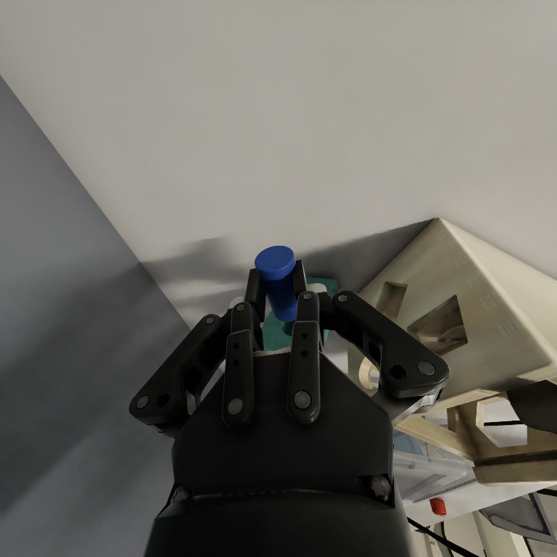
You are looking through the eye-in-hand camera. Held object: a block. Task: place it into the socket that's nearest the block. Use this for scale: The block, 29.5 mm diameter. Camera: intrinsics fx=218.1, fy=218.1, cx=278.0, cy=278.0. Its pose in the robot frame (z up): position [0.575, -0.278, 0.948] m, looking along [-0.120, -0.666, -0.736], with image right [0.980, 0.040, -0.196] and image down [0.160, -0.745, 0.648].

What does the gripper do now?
Tilt the block's rear end 5° away from the viewer, pivoting on its leading end. Move the block 3 mm to the right. Then guide it straight in.
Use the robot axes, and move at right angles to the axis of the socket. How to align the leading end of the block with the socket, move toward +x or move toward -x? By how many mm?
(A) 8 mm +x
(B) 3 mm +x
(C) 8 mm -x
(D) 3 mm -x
B
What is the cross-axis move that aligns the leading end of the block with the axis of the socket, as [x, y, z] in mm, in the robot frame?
[2.5, 0.7, -0.9]
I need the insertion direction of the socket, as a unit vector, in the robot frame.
[0.27, -0.96, 0.00]
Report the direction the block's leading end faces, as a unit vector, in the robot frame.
[0.24, -0.97, -0.08]
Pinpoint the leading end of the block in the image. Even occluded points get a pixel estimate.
(289, 308)
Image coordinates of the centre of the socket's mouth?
(296, 323)
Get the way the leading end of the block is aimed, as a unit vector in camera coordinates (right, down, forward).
[0.21, 0.71, 0.67]
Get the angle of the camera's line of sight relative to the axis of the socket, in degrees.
40
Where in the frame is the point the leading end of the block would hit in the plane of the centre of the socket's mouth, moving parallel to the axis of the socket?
(293, 323)
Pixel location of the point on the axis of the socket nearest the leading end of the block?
(292, 307)
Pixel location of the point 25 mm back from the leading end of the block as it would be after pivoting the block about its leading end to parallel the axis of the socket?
(283, 288)
